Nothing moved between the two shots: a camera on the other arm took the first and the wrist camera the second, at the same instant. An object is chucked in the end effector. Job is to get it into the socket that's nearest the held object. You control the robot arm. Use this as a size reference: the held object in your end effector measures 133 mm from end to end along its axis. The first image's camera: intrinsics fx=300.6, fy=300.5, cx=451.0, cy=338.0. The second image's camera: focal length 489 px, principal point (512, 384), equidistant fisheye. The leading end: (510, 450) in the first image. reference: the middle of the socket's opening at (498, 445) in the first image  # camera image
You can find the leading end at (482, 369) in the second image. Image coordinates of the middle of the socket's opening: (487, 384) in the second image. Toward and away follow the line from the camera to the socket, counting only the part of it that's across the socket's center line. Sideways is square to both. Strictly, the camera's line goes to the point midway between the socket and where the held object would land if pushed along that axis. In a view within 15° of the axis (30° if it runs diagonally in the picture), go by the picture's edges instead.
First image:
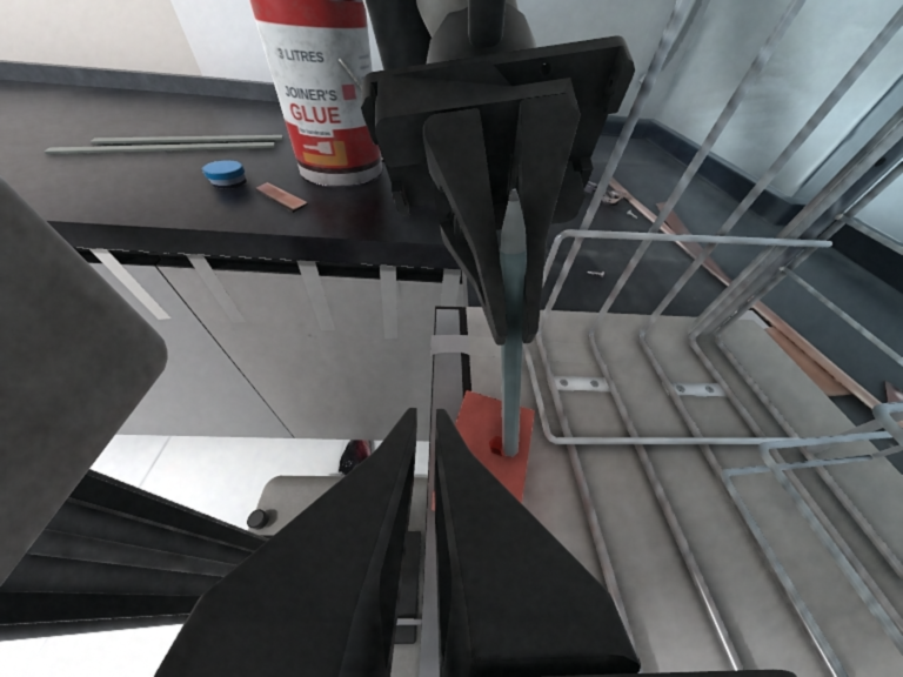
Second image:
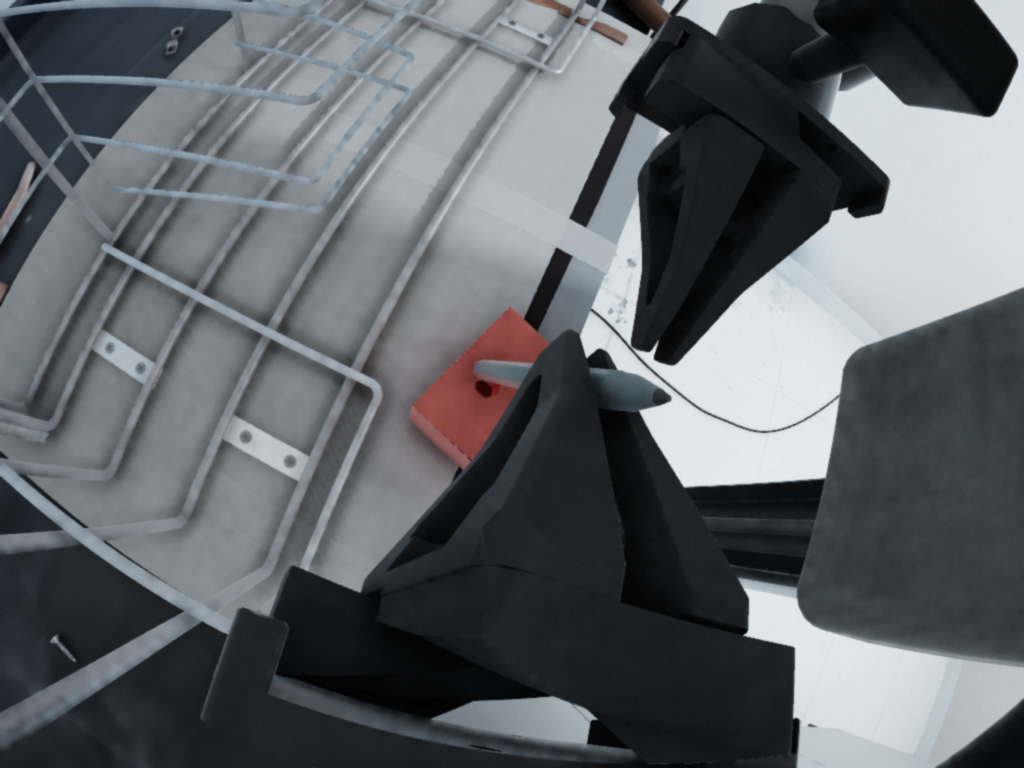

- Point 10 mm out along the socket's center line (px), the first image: (502, 438)
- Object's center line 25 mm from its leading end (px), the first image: (510, 421)
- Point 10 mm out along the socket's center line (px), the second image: (492, 379)
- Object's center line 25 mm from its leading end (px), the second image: (498, 372)
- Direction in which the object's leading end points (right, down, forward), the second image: [-0.31, -0.07, 0.95]
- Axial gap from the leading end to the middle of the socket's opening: 3.5 mm
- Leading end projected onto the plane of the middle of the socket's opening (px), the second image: (480, 371)
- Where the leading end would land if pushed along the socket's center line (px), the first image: (508, 452)
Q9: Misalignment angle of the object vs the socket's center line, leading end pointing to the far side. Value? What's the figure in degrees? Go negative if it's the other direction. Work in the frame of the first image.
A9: -6
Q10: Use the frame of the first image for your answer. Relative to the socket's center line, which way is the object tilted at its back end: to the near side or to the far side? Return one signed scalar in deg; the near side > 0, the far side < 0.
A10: -6
